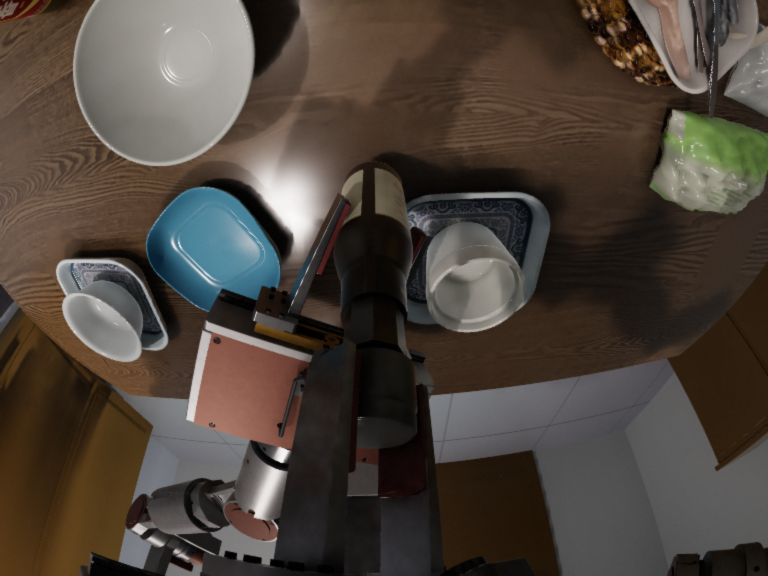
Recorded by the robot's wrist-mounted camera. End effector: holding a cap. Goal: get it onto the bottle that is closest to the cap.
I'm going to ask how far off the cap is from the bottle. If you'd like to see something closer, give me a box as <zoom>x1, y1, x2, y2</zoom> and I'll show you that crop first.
<zoom>310, 320, 450, 460</zoom>
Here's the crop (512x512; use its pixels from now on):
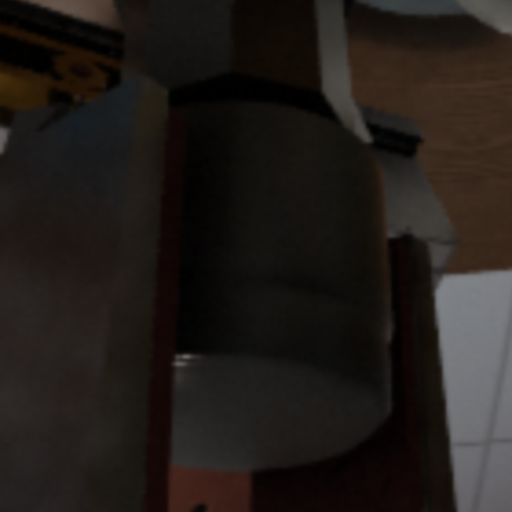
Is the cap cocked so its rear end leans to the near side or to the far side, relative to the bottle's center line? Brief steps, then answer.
Leading end at [235, 186]
20 mm back along its center line: [233, 357]
If it were straight, that would be at [239, 352]
The difference has a component of 5.1 px to the far side
At about 4.74 px/mm, that's 5.1 / 4.74 = 1.1 mm
Its rear end leans asin(1.1 / 20) = 3° that way, so its leading end points to the near side
So: Far side
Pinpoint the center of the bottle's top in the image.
[237, 148]
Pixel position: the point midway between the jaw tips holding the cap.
[220, 213]
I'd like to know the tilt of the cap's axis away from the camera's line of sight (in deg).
58
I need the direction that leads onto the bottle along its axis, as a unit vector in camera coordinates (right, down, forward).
[-0.03, -0.66, 0.75]
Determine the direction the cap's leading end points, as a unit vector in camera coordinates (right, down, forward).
[0.00, -0.70, 0.71]
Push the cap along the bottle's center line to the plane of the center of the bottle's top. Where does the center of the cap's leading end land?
[235, 147]
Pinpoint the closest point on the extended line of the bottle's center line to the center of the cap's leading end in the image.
[237, 187]
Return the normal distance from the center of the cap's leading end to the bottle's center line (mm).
0.3
